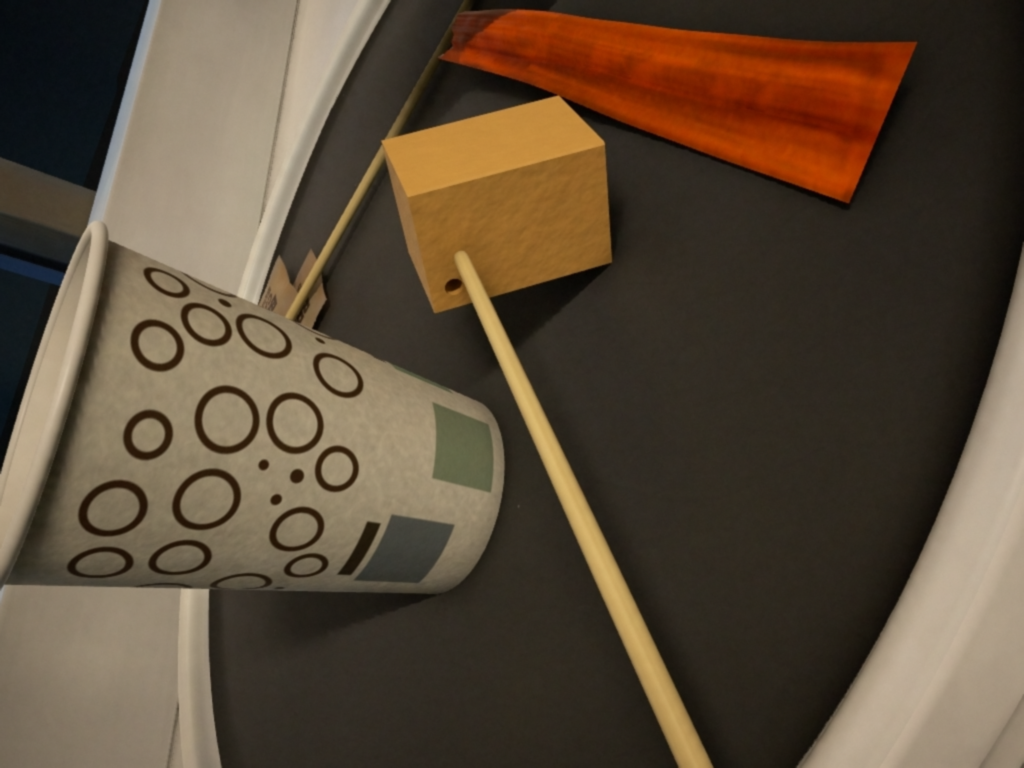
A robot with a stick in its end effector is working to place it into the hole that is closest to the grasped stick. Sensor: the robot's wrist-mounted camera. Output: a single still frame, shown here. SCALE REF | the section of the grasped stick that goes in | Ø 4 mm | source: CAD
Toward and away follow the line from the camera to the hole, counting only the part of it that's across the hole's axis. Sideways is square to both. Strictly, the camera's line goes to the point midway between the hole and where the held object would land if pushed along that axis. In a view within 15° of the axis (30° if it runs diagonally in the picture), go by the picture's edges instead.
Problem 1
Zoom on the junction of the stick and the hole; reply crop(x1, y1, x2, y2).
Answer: crop(390, 170, 570, 350)
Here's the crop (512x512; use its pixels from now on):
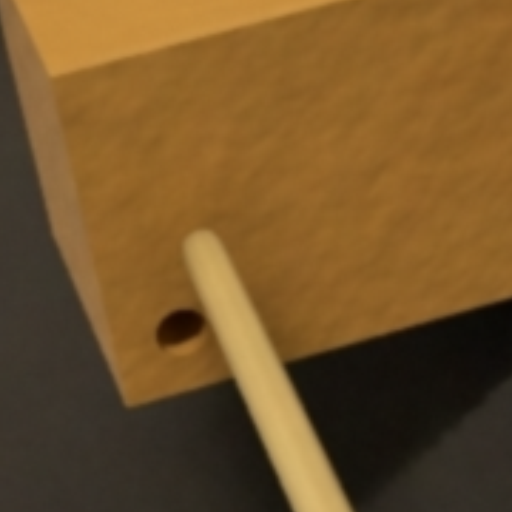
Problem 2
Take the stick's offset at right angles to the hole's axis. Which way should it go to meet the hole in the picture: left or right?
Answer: Left
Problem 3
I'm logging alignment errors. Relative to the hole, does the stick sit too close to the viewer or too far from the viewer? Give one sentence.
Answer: It sits too close to the viewer.
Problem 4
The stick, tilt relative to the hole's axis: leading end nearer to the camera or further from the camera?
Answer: Nearer
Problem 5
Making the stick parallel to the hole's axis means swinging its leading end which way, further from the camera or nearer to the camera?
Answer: Further
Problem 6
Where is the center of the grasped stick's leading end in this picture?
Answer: [198, 240]
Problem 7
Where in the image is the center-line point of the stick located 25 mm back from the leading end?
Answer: [290, 439]
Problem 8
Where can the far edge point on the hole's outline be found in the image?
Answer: [192, 352]
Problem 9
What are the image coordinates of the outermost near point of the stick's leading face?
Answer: [191, 225]
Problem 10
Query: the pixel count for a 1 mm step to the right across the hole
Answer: 11.4
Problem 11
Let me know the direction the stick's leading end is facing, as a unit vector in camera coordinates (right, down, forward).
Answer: [-0.33, -0.72, 0.62]
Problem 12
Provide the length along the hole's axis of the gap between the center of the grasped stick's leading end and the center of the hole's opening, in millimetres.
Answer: 2 mm
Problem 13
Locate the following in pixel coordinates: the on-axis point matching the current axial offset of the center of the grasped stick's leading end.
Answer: [187, 342]
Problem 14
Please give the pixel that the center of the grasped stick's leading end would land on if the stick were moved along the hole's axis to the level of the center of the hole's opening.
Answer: [193, 229]
